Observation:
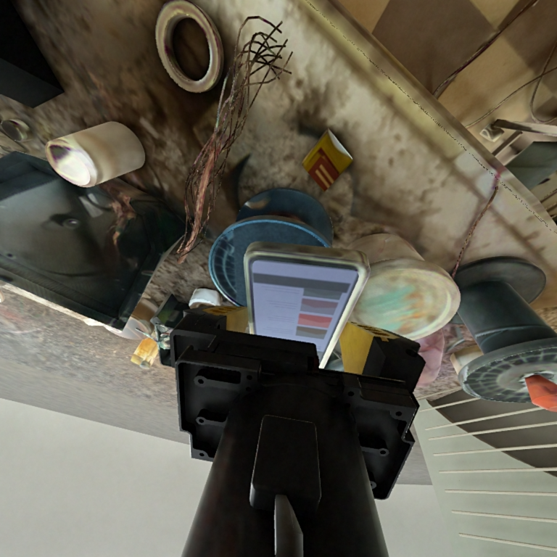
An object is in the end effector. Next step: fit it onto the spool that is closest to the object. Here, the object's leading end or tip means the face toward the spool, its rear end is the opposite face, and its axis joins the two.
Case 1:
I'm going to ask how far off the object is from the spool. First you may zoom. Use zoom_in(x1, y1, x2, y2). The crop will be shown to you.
zoom_in(150, 120, 450, 420)
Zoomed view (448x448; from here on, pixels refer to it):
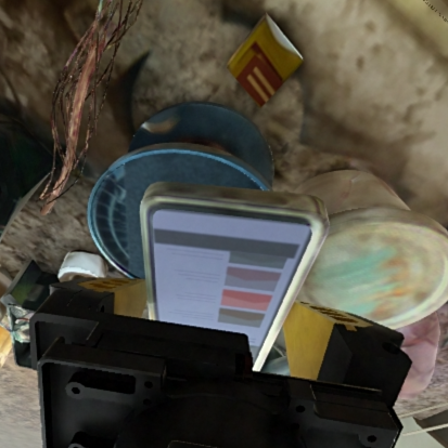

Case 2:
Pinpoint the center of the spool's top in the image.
[183, 235]

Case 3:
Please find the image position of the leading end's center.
[214, 297]

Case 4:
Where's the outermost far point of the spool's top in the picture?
[178, 290]

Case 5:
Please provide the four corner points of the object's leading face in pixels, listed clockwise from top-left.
[137, 176], [332, 197], [255, 361], [157, 346]

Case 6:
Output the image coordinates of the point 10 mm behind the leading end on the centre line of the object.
[213, 311]

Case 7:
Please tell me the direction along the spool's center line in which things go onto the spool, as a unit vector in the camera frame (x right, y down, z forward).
[0.12, -0.68, 0.73]

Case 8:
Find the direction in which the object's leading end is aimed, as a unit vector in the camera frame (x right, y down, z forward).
[0.14, -0.72, 0.68]

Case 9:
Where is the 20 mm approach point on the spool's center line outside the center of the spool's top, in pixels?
[178, 256]

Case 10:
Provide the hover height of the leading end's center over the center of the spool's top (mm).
40.4 mm

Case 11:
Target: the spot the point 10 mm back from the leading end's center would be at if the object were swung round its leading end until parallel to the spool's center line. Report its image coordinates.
[213, 311]

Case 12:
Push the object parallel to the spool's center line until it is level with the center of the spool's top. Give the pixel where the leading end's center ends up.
[218, 250]

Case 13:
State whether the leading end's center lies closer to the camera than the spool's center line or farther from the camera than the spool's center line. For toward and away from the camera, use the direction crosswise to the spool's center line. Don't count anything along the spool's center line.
farther

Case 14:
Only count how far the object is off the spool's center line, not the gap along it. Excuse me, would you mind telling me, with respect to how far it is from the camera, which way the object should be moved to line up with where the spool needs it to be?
Nearer the camera

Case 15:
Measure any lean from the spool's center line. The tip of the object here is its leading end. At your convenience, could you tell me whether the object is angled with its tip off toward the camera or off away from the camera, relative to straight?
Toward

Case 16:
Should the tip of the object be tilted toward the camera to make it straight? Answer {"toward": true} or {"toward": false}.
{"toward": false}

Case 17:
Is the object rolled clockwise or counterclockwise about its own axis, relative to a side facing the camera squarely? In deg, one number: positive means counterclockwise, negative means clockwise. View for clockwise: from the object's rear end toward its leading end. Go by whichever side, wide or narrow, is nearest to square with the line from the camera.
-1.8
